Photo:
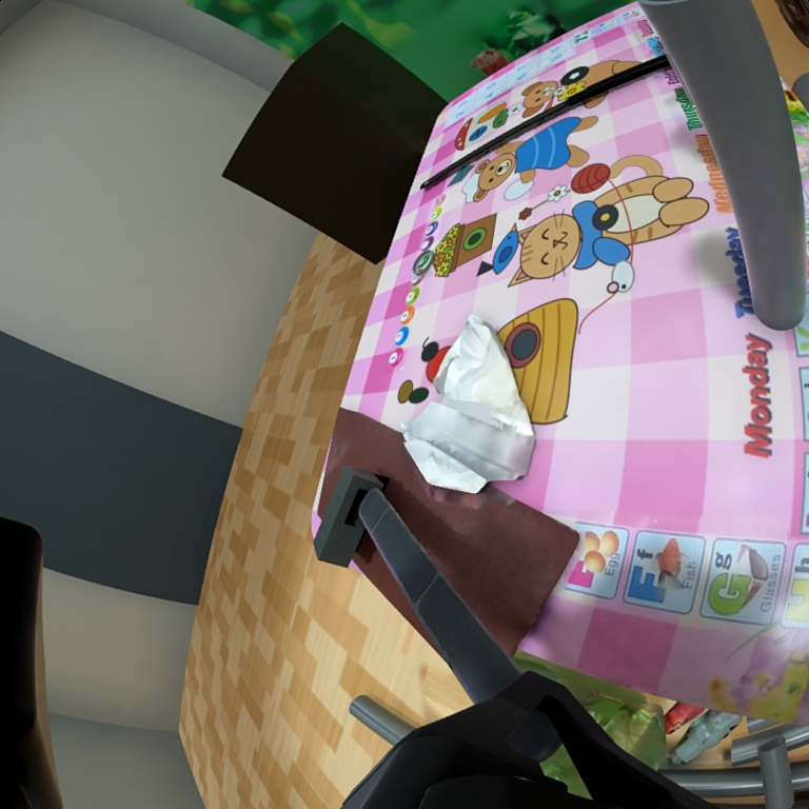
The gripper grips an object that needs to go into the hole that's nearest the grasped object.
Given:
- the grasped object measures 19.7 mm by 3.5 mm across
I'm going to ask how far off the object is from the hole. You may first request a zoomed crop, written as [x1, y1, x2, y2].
[290, 440, 420, 570]
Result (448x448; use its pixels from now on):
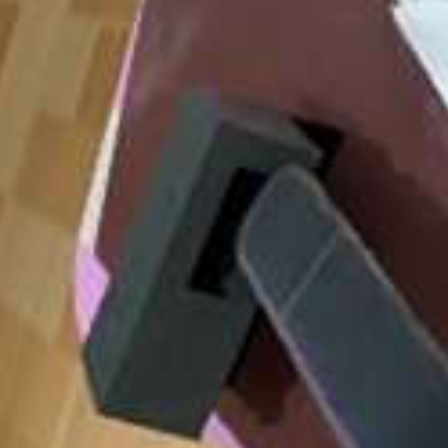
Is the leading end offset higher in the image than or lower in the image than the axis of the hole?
Higher
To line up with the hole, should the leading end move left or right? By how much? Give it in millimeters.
Left, 5.8 mm
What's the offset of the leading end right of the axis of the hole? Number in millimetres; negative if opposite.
5.8
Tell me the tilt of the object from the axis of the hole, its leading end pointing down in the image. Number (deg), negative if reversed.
-5
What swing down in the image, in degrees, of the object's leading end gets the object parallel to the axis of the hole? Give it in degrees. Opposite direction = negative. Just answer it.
5
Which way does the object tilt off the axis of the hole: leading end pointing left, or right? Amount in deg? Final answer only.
Left, 1°
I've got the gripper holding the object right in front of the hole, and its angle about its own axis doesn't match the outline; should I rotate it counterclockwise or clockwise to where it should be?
Rotate it 10° counterclockwise.
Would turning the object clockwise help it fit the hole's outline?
No.
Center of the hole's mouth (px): (233, 234)
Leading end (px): (264, 198)
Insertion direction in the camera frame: [-0.33, -0.12, 0.94]
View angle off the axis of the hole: 25°
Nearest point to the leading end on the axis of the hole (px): (234, 236)
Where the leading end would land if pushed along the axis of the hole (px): (263, 196)
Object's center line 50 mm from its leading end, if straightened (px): (346, 312)
